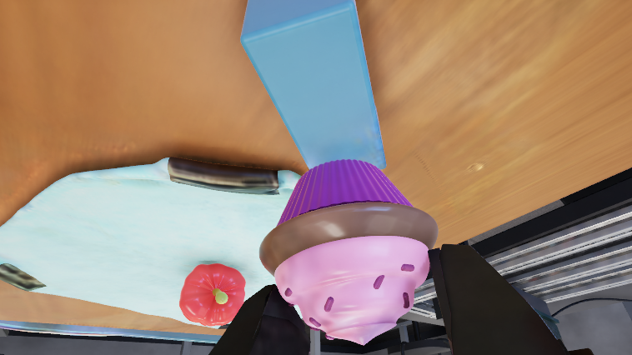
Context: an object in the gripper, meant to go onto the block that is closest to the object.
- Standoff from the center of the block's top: 17.0 mm
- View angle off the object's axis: 56.7°
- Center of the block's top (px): [330, 120]
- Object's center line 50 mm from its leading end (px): [362, 337]

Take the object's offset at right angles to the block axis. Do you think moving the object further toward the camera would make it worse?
No

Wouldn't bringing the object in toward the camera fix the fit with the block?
Yes
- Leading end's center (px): [340, 185]
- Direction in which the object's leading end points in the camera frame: [-0.14, -0.91, 0.38]

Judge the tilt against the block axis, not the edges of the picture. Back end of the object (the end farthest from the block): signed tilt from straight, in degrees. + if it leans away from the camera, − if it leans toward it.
6.1°

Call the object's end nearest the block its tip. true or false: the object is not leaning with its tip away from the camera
true

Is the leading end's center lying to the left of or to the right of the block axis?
Right

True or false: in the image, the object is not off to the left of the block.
True
